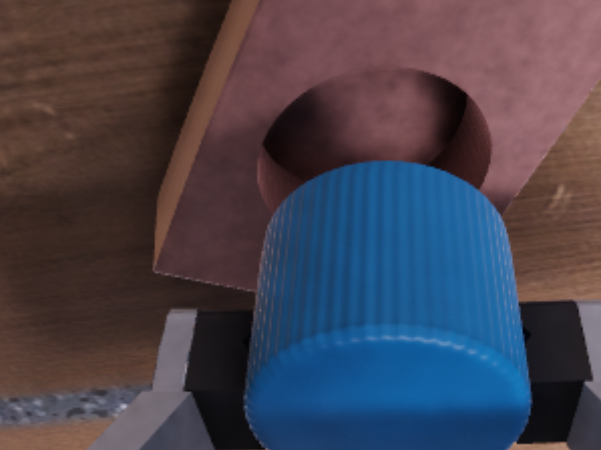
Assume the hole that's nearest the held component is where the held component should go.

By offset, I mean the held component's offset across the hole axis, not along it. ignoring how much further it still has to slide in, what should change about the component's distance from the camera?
make it farther
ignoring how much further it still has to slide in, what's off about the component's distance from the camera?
it's too close
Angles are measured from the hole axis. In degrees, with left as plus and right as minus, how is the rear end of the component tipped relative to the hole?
+8.9°
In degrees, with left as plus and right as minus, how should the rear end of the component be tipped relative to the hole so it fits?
-8.9°
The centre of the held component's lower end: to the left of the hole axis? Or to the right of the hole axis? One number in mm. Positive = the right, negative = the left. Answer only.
-2.0
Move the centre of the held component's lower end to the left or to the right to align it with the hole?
right
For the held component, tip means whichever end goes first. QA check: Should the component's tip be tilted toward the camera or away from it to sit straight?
The tip should be tilted 3.3° toward the camera.
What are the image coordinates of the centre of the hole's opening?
[376, 167]
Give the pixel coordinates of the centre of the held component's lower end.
[386, 258]
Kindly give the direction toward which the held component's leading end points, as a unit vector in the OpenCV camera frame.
[-0.05, -0.68, 0.73]
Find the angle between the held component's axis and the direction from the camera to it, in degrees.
44.9
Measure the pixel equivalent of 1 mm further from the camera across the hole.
3.9
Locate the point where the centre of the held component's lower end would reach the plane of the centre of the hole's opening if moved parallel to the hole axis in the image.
[363, 160]
